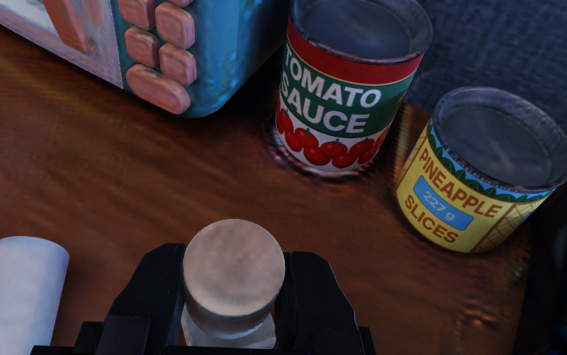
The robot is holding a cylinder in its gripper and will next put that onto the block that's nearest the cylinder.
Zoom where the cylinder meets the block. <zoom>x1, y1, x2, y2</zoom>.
<zoom>180, 165, 370, 355</zoom>
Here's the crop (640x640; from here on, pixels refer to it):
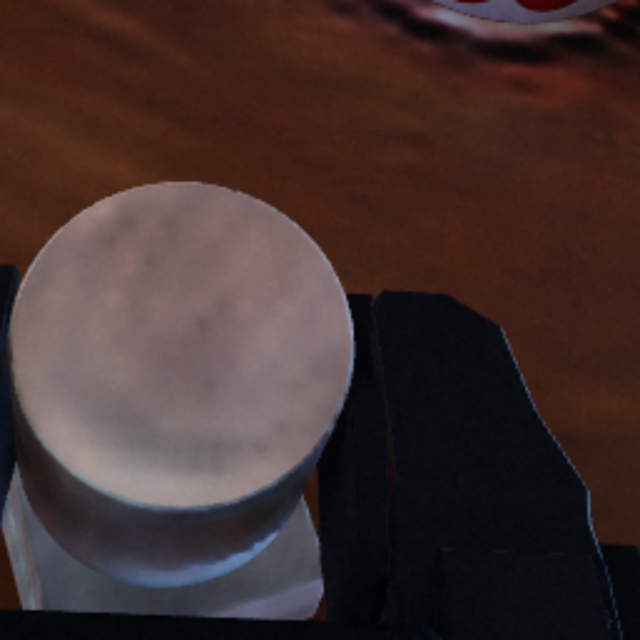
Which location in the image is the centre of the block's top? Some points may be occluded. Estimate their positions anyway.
(161, 494)
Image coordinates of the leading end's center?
(166, 437)
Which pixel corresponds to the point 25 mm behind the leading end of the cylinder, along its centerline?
(181, 353)
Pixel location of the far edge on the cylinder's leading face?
(181, 299)
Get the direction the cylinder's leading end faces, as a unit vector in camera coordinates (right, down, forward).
[-0.15, 0.50, 0.85]
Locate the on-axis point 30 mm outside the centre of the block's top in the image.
(172, 384)
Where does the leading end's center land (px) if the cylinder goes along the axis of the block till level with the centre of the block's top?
(158, 512)
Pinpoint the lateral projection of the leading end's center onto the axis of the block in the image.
(169, 418)
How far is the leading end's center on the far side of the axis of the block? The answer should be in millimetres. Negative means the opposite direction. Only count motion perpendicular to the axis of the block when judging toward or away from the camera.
-2.0
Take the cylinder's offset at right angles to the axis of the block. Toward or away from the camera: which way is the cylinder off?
Toward the camera
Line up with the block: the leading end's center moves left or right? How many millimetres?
Right, 0.1 mm
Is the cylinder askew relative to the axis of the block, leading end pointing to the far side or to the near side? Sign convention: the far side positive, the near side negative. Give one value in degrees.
5
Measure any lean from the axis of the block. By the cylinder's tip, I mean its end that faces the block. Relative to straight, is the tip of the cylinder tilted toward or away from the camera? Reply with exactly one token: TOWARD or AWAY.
AWAY
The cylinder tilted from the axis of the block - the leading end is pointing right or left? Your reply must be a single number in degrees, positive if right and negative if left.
-1
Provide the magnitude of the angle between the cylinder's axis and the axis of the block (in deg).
6 deg
